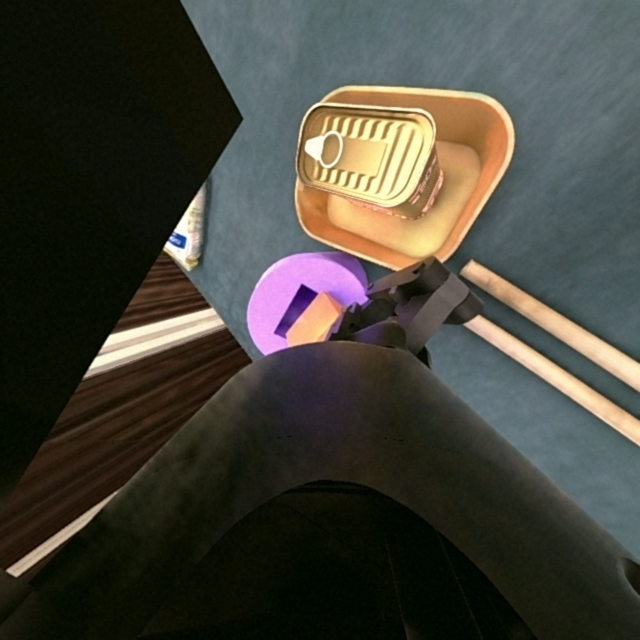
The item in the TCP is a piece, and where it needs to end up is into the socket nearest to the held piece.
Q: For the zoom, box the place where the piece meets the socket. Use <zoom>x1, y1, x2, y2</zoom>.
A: <zoom>230, 230, 390, 390</zoom>
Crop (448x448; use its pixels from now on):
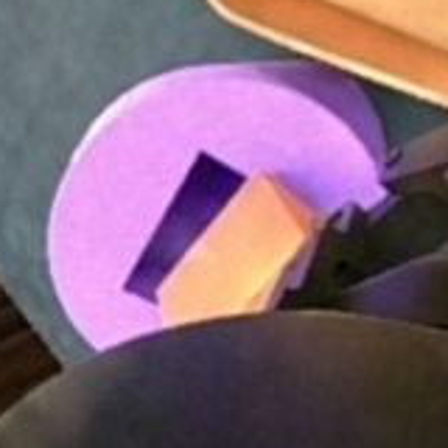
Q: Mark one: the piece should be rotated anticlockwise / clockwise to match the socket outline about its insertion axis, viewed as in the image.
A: anticlockwise
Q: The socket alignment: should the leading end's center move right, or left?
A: left
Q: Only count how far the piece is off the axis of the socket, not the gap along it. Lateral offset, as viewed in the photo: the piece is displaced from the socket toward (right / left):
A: Right
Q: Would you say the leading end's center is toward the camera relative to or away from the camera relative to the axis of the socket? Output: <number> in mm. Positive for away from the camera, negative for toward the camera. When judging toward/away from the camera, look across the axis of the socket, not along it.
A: 5
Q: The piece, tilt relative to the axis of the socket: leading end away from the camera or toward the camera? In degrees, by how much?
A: toward, 3°
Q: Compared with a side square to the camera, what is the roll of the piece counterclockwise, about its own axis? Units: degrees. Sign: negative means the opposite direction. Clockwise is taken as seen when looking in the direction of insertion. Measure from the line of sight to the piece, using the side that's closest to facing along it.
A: 22
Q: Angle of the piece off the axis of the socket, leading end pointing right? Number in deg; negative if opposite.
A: -5
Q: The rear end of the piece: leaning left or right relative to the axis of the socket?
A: right
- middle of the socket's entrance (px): (227, 256)
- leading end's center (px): (261, 268)
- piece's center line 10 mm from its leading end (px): (269, 282)
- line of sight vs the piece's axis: 32°
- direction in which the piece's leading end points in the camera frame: [-0.25, -0.43, 0.87]
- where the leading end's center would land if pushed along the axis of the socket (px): (258, 259)
